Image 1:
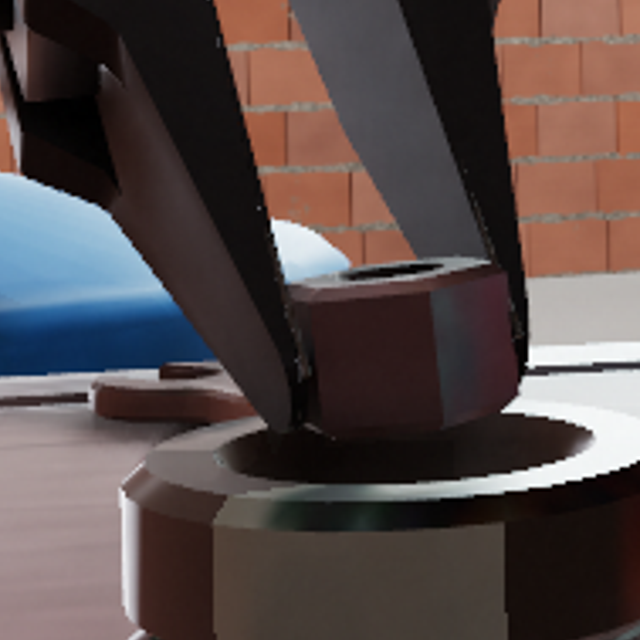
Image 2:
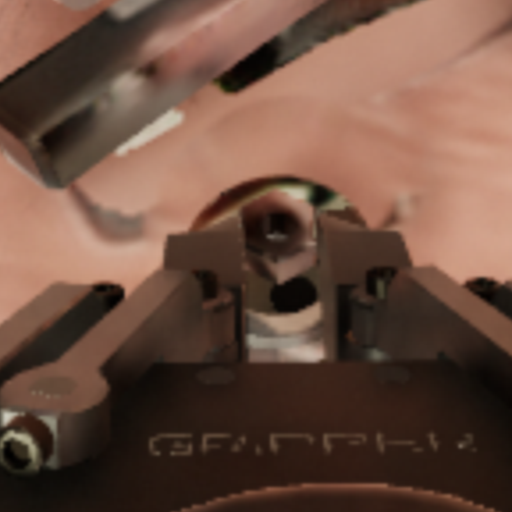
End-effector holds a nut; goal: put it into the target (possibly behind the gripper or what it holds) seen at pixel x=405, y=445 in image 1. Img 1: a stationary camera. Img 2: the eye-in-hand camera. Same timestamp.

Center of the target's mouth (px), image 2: [277, 253]
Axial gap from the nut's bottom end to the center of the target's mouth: 2 mm
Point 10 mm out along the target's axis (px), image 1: [402, 299]
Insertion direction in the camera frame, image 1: [0.02, 1.00, 0.03]
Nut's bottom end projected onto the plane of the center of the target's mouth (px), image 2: [277, 254]
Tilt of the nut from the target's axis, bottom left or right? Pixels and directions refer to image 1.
Right
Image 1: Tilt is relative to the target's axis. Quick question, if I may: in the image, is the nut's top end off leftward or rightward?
It is off 5° leftward.
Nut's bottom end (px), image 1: [406, 417]
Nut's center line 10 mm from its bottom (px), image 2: [277, 223]
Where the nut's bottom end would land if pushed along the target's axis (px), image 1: [406, 445]
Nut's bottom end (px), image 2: [276, 249]
